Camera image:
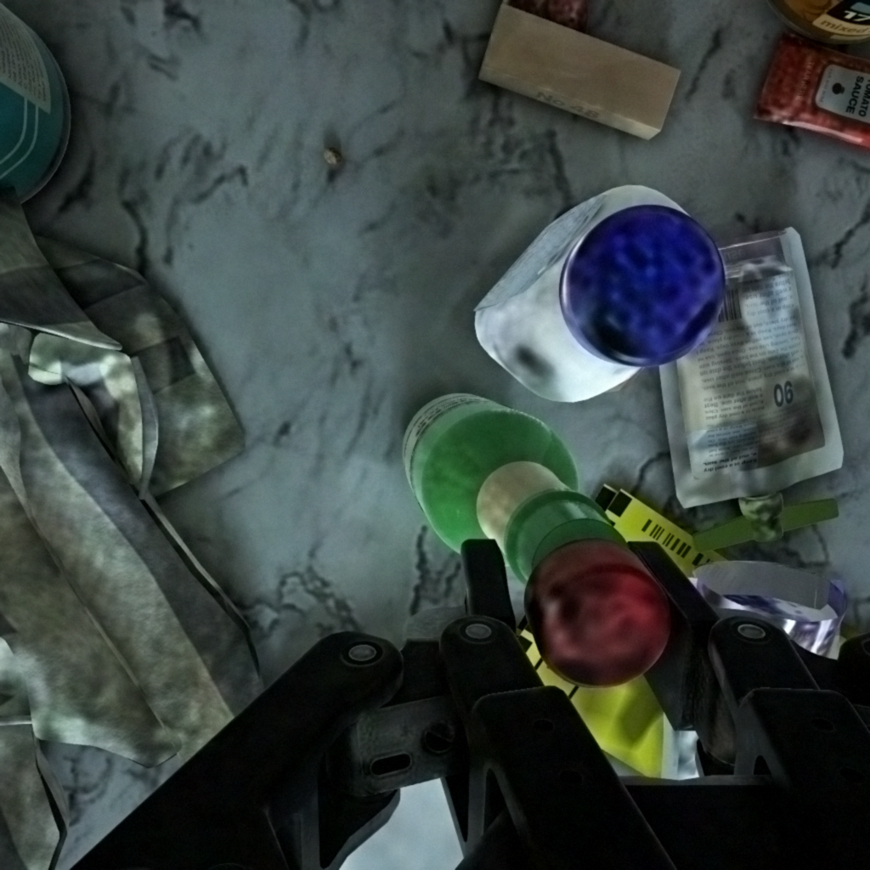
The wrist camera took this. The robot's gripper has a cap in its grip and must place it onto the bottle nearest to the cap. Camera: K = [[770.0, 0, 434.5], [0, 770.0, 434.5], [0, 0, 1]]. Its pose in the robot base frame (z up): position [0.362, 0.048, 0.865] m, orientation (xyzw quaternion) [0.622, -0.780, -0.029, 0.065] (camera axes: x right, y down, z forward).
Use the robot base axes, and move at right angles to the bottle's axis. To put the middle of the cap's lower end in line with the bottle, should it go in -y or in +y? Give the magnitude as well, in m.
0.0025 m -y
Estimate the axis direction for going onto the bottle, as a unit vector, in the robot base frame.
[0.00, 0.00, -1.00]
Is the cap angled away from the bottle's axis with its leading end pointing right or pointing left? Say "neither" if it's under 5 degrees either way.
neither
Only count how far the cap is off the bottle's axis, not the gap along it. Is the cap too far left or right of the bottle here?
left
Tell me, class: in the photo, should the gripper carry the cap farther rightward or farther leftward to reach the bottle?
It should carry it farther rightward.
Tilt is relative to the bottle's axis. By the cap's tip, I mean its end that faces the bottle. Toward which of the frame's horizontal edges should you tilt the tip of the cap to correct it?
Toward the bottom edge
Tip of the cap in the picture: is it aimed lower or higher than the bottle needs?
higher
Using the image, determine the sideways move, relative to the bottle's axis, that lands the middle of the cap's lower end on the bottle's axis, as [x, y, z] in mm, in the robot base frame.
[1.3, -2.5, 0.0]
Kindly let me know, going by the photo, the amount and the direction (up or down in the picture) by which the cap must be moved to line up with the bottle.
Up, 1.8 mm
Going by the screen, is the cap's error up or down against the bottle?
The error is down on the screen.
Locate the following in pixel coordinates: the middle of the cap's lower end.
(586, 596)
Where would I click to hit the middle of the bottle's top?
(583, 569)
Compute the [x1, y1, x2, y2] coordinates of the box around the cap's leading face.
[523, 537, 649, 654]
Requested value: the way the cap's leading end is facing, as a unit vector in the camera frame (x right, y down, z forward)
[-0.08, -0.26, 0.96]
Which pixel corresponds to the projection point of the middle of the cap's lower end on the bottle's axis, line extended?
(598, 587)
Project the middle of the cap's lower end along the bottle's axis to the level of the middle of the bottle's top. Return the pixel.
(572, 578)
